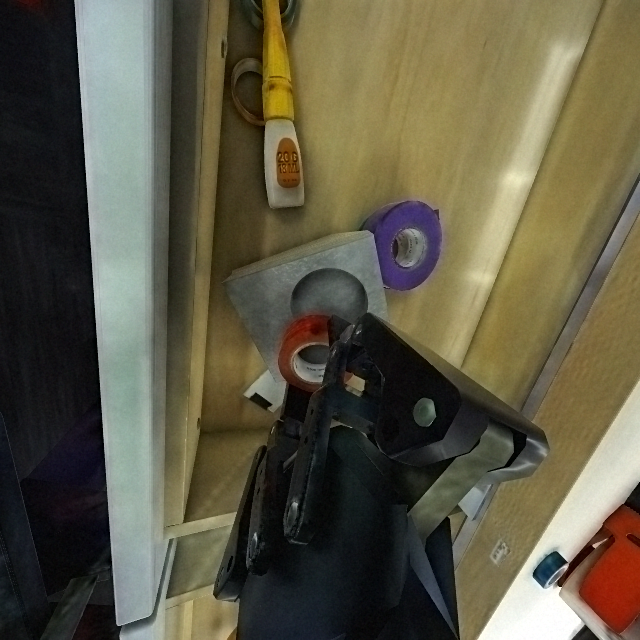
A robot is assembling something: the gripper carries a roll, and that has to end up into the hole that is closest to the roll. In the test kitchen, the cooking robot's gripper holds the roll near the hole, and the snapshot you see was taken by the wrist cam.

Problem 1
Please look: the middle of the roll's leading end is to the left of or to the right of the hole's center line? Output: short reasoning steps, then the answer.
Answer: Leading end at (317, 346), hole at (328, 307)
Gap along the axis ≈ 5.1 mm
Pushed straight in, it lands at (317, 342)
Its miss has a component of 11.2 px left
Scale that way ≈ 1.4 px/mm
Offset = 11.2 / 1.4 = 8.0 mm
Final answer: Left

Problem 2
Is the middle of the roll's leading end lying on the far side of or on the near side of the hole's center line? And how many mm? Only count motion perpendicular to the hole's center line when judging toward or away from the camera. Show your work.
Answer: Leading end at (317, 346), hole at (328, 307)
Gap along the axis ≈ 5.1 mm
Pushed straight in, it lands at (317, 342)
Its miss has a component of 35.4 px to the far side
Scale that way ≈ 1.22 px/mm
Offset = 35.4 / 1.22 = 29.0 mm
Final answer: 29.0 mm to the far side

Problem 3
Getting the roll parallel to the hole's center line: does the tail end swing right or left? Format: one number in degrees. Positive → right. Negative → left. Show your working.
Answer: Leading end at (317, 346)
10 mm back along its center line: (317, 355)
If it were straight, that would be at (317, 355)
The difference has a component of 0.1 px right
At about 1.46 px/mm, that's 0.1 / 1.46 = 0.1 mm
Its tail end leans asin(0.1 / 10) = 1° that way, so its leading end points left
Final answer: -1

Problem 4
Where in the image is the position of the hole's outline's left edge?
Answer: (289, 307)

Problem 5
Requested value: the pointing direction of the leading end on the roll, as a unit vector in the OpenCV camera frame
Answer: [0.00, -0.49, 0.87]
